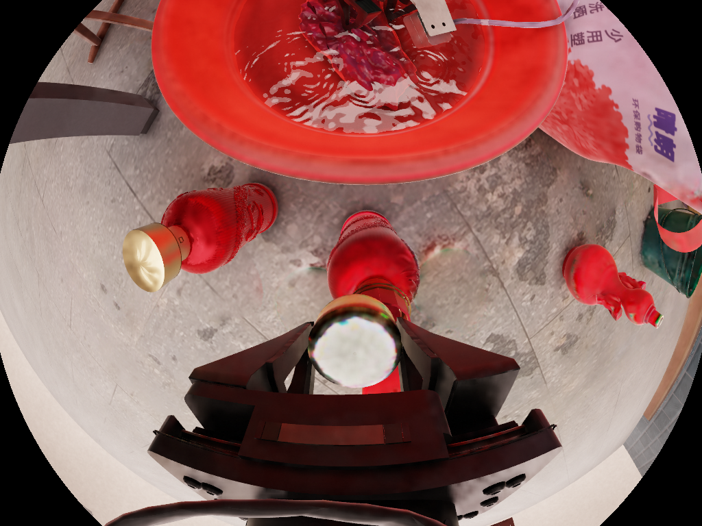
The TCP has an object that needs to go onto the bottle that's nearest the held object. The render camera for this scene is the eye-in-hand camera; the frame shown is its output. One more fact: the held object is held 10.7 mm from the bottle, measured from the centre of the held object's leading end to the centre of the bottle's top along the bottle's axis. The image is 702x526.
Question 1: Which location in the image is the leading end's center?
(355, 331)
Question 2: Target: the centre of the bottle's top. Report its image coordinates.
(380, 329)
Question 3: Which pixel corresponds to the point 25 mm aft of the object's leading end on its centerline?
(355, 354)
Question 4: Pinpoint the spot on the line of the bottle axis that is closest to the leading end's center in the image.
(381, 340)
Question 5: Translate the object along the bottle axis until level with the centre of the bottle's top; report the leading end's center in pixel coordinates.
(355, 321)
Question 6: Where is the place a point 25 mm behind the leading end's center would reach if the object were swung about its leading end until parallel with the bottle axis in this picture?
(355, 362)
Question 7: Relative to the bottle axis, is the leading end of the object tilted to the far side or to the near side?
Far side
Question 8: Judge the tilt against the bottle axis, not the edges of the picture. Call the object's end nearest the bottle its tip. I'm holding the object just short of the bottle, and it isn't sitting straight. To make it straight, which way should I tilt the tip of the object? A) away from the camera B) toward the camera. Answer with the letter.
B
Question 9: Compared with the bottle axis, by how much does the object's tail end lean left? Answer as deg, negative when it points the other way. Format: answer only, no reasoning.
-0.9
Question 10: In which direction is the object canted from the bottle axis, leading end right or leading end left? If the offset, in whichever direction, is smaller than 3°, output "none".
none
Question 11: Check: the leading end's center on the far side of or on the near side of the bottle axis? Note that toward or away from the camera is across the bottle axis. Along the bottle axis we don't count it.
Near side
